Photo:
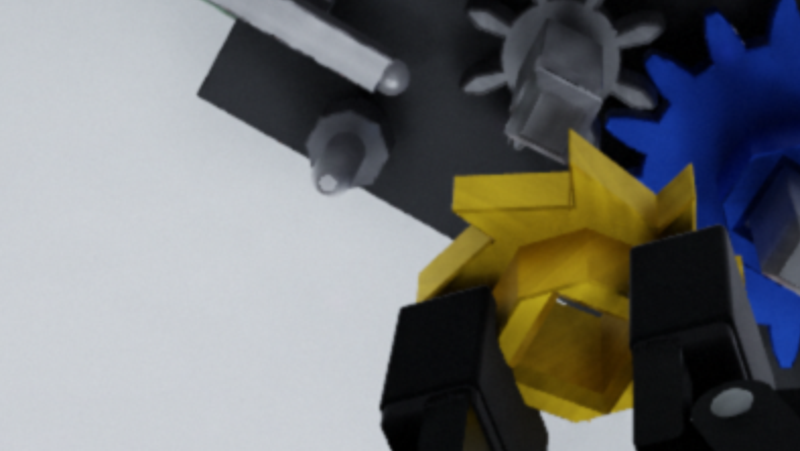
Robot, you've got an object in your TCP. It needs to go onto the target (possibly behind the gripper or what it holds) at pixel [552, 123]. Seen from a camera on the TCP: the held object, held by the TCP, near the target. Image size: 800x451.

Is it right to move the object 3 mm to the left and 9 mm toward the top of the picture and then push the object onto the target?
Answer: No. Swing the object's tail end 19° toward the top of the picture, pivoting on its leading end. Then make that move, and slide it straight on.
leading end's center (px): [579, 263]
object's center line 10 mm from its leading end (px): [581, 327]
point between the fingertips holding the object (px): [589, 337]
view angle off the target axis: 13°

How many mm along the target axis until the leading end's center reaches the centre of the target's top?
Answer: Unclear from nearly end-on: about 4 to 25 mm. A side view would settle it.
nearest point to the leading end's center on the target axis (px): [546, 169]
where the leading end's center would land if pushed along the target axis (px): [582, 208]
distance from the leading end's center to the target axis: 10 mm
